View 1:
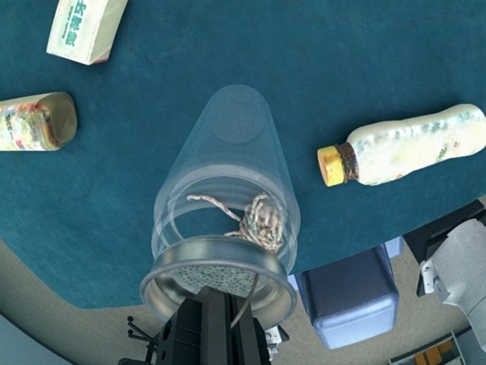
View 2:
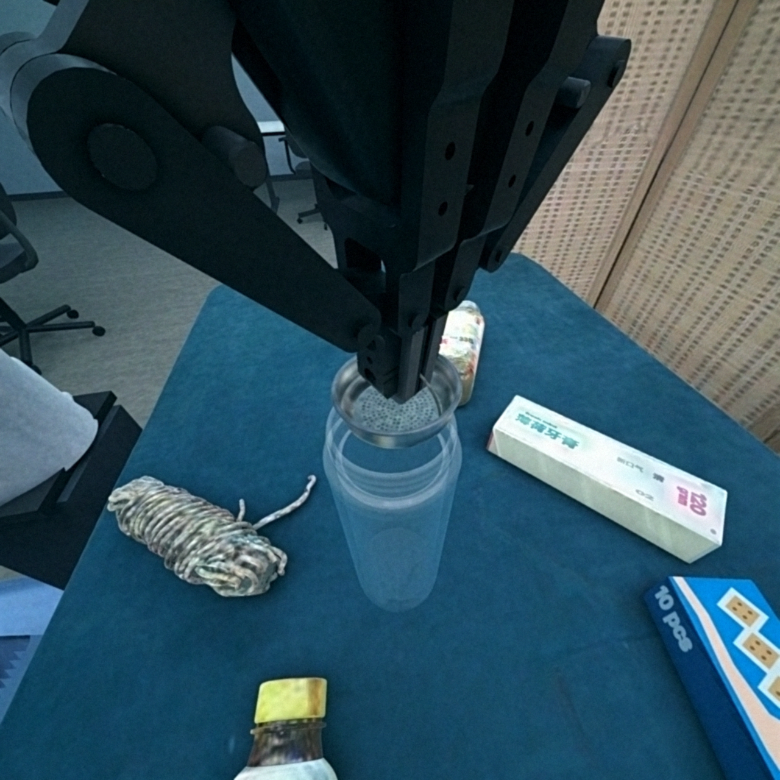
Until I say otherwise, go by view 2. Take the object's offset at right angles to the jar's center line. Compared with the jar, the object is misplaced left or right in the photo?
Right
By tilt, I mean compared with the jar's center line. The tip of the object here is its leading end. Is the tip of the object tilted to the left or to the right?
The tip is tilted to the right.
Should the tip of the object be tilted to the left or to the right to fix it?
The tip should be tilted to the left.
